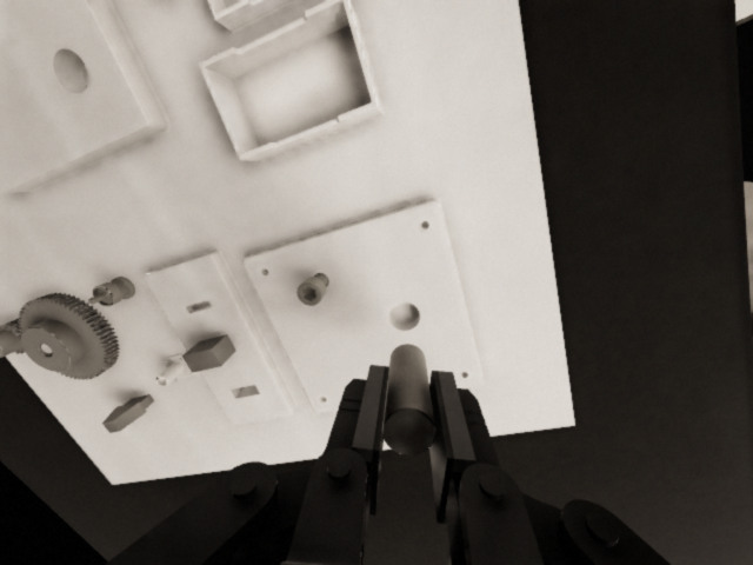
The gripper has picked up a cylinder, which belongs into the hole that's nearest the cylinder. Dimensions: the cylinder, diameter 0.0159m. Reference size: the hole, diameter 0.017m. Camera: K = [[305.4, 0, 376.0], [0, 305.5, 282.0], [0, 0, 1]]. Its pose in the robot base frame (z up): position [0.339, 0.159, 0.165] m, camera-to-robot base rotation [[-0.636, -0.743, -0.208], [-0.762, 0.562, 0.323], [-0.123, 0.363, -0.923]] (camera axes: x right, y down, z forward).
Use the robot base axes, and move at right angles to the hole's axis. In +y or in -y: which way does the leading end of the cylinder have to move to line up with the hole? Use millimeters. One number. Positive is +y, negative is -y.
-0.4

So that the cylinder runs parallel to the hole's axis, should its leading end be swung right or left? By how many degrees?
Right, 1 deg

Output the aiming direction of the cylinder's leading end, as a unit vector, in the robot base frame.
[-0.12, 0.14, -0.98]

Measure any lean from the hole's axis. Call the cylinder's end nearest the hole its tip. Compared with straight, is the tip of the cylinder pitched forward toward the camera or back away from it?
The tip is pitched back away from the camera.

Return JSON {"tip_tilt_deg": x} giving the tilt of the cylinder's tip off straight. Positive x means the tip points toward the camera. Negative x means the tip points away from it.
{"tip_tilt_deg": -10}

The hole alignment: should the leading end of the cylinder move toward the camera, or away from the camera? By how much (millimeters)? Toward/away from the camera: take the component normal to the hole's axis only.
Toward, 4.4 mm

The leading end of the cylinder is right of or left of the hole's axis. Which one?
Right

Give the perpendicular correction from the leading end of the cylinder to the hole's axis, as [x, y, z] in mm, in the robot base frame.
[5.5, -0.4, 0.0]

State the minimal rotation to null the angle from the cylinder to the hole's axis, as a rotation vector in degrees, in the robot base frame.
[-8, -7, 0]

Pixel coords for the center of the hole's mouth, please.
(403, 316)

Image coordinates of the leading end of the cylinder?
(407, 360)

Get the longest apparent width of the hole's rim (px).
31 px

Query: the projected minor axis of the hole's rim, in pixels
28 px

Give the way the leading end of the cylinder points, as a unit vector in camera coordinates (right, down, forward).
[0.09, -0.19, 0.98]

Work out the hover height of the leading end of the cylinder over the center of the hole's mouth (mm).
33.3 mm

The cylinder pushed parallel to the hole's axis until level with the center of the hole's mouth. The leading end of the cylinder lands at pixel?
(409, 324)

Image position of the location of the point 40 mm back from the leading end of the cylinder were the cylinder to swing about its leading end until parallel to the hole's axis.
(404, 432)
